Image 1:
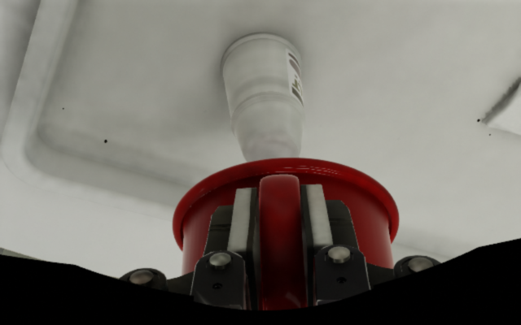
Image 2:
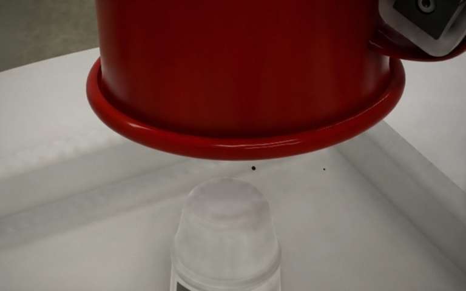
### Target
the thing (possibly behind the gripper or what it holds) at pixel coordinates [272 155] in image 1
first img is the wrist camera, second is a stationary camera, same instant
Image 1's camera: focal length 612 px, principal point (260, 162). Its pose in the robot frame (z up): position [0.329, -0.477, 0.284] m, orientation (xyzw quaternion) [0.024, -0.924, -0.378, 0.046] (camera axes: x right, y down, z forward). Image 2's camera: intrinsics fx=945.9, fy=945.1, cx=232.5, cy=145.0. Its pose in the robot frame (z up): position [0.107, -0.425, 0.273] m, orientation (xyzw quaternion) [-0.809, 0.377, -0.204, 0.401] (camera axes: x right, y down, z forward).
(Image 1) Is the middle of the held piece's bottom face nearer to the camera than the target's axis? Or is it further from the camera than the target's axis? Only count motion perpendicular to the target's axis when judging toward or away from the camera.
Nearer

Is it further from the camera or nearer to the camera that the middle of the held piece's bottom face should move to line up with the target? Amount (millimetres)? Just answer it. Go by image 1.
5.8 mm further

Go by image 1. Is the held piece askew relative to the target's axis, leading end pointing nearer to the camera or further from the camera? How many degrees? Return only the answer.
6° nearer

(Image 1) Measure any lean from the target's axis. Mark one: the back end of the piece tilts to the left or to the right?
left

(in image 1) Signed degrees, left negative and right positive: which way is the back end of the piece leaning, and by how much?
-4°

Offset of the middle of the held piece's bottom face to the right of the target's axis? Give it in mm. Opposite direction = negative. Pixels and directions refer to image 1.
1.8

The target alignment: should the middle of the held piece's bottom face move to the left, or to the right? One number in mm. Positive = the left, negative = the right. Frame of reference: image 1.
1.8
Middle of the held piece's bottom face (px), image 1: (284, 223)
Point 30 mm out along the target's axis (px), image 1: (278, 203)
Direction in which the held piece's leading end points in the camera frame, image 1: [-0.01, -0.78, 0.63]
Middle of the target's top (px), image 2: (227, 197)
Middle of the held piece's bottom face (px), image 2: (245, 83)
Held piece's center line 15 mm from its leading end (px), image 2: (244, 36)
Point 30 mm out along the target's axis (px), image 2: (229, 121)
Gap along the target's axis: 46.7 mm
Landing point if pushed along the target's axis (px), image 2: (240, 206)
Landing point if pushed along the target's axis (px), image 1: (275, 146)
